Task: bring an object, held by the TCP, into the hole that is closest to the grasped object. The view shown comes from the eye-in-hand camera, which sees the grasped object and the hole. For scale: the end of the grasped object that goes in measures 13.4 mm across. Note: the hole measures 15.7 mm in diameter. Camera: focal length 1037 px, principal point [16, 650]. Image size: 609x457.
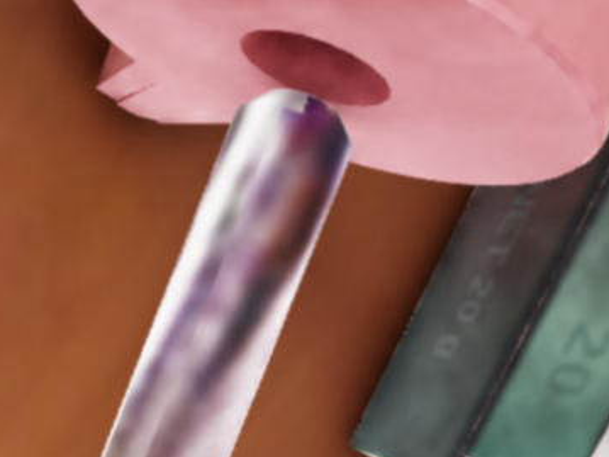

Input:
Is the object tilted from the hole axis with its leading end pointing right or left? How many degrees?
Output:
left, 1°
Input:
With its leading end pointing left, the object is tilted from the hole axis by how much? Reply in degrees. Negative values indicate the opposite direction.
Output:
1
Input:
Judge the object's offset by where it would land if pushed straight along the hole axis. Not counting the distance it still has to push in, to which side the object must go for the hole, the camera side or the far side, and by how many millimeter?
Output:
To the camera side, 5.4 mm.
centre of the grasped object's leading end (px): [304, 105]
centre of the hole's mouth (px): [314, 69]
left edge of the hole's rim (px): [239, 41]
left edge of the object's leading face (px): [254, 88]
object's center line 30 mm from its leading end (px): [194, 384]
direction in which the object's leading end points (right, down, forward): [0.34, -0.91, -0.25]
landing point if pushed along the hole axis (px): [311, 87]
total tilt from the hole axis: 1°
